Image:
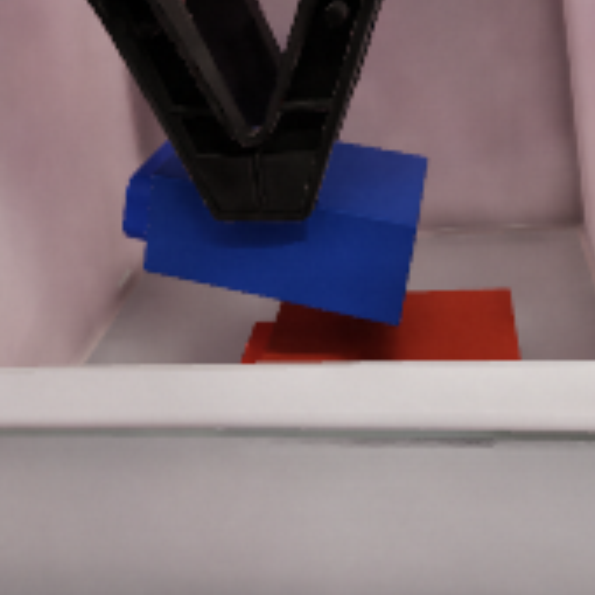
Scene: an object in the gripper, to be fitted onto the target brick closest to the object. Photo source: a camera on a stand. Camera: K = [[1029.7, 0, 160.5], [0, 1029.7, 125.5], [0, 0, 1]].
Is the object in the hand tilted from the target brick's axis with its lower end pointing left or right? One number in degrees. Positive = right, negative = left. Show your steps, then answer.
Lower end at (285,257)
10 mm back along its center line: (294,199)
If it were straight, that would be at (278,198)
The difference has a component of 15.7 px right
At about 6.37 px/mm, that's 15.7 / 6.37 = 2.5 mm
Its top leans asin(2.5 / 10) = 14° that way, so its lower end points left
Answer: -14
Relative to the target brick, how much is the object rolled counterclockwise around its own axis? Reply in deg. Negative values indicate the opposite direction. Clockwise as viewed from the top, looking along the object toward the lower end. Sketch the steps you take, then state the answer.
Across its lower end, its midline runs from (171,233) to (406,282)
Matched to the target brick, that would run from (170,234) to (407,280)
So it's rolled about 2° clockwise
Answer: -2
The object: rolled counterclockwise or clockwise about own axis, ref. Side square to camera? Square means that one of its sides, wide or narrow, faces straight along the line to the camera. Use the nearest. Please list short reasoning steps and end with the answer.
Across its lower end, its midline runs from (171,233) to (406,282)
Square to the camera, that would run from (168,238) to (406,276)
So it's rolled about 7° clockwise
Answer: Clockwise
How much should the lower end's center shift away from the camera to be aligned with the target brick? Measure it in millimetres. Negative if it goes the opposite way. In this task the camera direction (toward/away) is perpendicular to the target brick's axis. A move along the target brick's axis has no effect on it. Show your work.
Lower end at (285,257), target brick at (388,333)
Gap along the axis ≈ 13.0 mm
Pushed straight on, it lands at (295,330)
Its miss has a component of 10.3 px farther from the camera
Scale that way ≈ 2.8 px/mm
Offset = 10.3 / 2.8 = 3.7 mm
Answer: -3.7
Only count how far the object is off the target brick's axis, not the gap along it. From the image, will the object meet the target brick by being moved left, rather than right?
No
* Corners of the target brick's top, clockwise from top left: (281,294), (511,287), (526,383), (250,385)
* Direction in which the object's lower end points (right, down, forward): [-0.09, 0.95, 0.31]
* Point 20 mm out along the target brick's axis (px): (376,214)
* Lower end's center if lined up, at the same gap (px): (380,256)
